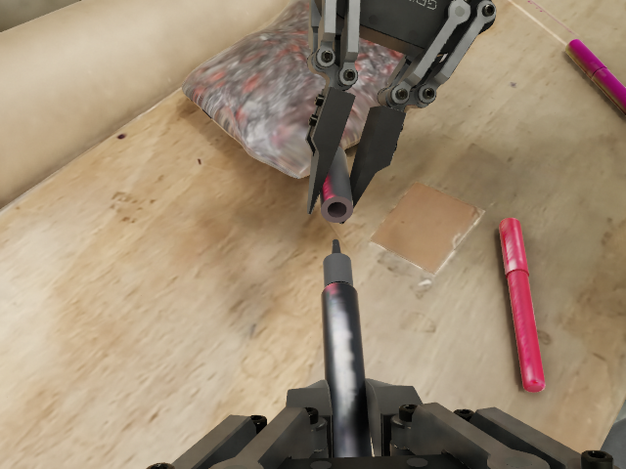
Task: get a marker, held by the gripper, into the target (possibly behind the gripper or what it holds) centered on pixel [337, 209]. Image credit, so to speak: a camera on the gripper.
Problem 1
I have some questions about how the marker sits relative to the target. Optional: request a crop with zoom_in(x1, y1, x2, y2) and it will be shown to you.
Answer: zoom_in(240, 150, 410, 320)
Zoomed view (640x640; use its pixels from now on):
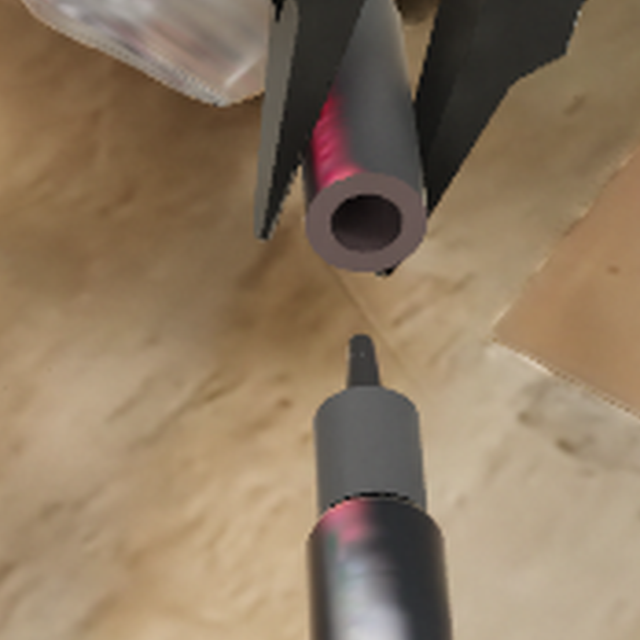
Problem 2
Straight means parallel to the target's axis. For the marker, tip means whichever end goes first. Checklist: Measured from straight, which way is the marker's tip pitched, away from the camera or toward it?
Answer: The tip is pitched 7° toward the camera.
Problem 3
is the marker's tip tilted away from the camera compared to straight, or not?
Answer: no
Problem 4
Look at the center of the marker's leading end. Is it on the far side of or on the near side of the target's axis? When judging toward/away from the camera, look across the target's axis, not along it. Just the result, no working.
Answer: Near side
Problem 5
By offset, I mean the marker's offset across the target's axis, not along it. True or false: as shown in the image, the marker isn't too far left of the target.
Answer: False
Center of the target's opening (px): (366, 223)
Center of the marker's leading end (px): (360, 341)
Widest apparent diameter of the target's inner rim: 73 px
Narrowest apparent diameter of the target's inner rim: 58 px
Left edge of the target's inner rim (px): (330, 227)
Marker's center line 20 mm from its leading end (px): (369, 475)
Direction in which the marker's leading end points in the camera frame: [-0.02, -0.71, 0.71]
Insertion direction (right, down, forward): [-0.03, -0.62, 0.78]
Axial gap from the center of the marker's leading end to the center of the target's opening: 31.8 mm
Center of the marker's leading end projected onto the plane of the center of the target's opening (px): (345, 178)
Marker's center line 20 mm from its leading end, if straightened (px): (371, 459)
